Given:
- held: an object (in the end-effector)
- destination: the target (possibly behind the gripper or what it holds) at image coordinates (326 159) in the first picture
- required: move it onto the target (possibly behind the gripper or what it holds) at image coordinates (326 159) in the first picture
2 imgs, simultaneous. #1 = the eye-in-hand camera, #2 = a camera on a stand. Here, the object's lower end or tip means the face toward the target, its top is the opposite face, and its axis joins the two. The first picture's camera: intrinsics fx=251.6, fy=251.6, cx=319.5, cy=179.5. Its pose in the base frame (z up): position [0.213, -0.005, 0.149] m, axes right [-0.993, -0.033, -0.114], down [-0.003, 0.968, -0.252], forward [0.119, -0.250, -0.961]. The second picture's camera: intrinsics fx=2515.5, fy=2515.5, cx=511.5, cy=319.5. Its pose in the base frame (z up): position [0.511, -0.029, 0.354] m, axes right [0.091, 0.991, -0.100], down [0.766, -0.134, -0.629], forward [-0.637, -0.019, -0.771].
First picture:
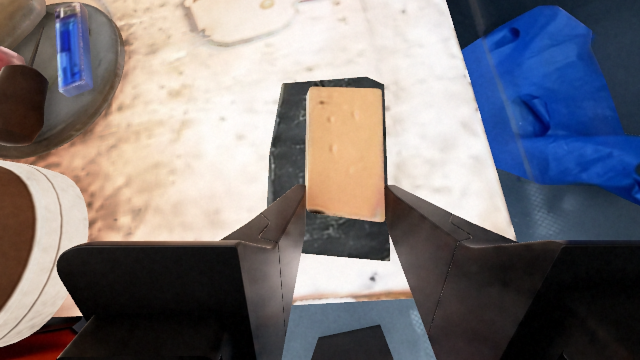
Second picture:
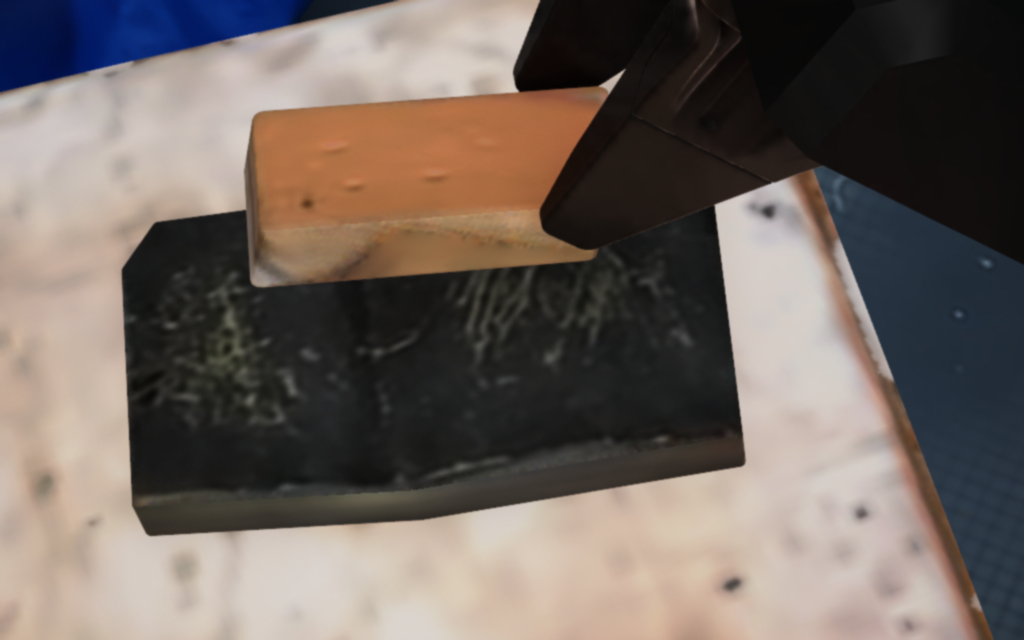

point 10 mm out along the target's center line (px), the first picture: [324, 153]
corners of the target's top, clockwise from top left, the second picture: [121, 222], [703, 143], [761, 442], [118, 528]
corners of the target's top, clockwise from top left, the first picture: [275, 80], [384, 75], [391, 260], [259, 255]
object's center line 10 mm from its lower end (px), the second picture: [425, 167]
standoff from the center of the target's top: 20 mm
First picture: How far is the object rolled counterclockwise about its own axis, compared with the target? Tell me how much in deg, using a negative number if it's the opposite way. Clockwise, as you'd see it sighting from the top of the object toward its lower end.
1.4
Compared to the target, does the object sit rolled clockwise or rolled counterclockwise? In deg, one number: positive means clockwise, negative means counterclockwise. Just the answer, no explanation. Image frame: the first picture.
-1.4
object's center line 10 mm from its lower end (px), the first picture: [343, 147]
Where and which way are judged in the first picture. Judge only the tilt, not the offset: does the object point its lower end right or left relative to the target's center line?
left
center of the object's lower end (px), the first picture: [340, 152]
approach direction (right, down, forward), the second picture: [0.10, 0.63, 0.77]
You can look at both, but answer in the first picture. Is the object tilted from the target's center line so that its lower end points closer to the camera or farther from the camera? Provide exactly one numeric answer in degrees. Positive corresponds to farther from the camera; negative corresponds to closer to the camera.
7.4
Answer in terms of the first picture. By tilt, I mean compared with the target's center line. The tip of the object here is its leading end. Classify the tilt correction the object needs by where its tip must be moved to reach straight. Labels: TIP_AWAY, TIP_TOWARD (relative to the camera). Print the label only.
TIP_TOWARD
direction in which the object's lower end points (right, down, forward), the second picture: [0.02, 0.77, 0.64]
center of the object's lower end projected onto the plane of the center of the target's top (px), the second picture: [441, 286]
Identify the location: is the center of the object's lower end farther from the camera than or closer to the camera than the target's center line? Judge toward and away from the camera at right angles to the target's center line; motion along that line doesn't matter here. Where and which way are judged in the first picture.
closer
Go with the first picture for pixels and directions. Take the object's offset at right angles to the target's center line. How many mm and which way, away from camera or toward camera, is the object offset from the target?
5 mm toward the camera.
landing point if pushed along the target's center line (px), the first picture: [341, 165]
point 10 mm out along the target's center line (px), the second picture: [418, 291]
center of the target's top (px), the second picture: [425, 327]
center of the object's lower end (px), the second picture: [427, 213]
